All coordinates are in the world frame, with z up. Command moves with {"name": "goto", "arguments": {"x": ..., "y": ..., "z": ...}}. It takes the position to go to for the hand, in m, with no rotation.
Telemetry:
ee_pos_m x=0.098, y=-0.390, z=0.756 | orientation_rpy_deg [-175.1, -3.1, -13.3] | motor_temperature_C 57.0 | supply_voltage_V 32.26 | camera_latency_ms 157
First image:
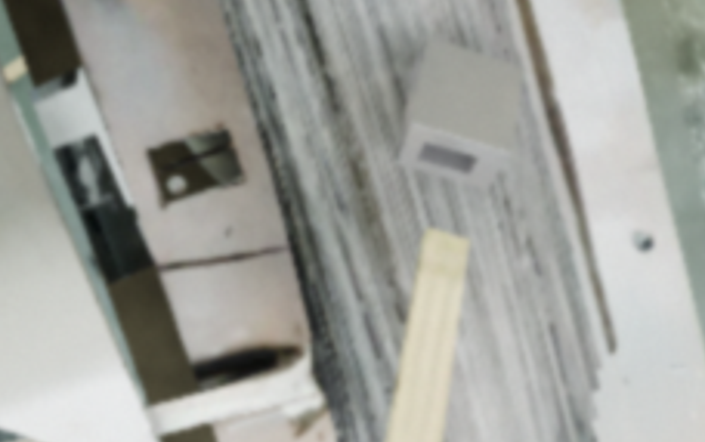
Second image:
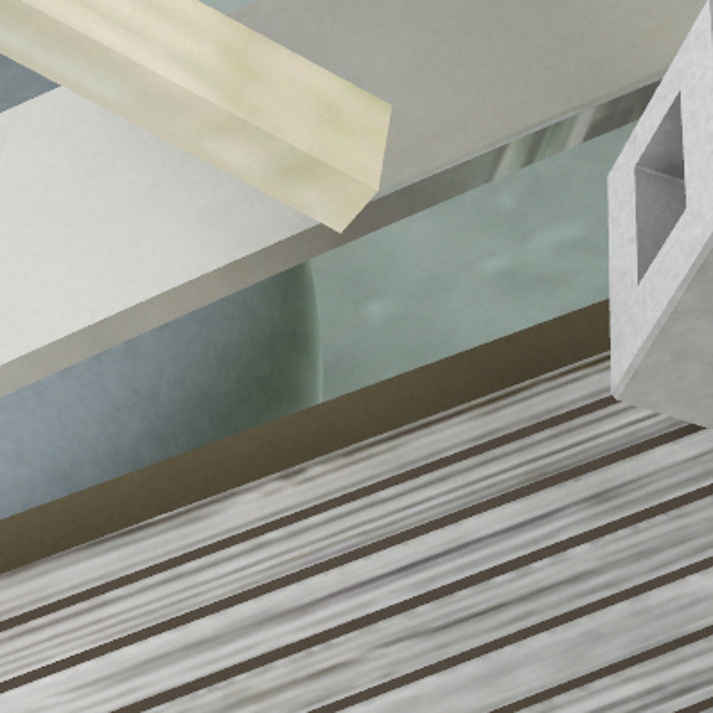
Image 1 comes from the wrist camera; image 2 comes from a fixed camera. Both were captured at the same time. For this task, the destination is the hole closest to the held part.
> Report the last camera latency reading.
157 ms

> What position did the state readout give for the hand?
x=0.098, y=-0.390, z=0.756
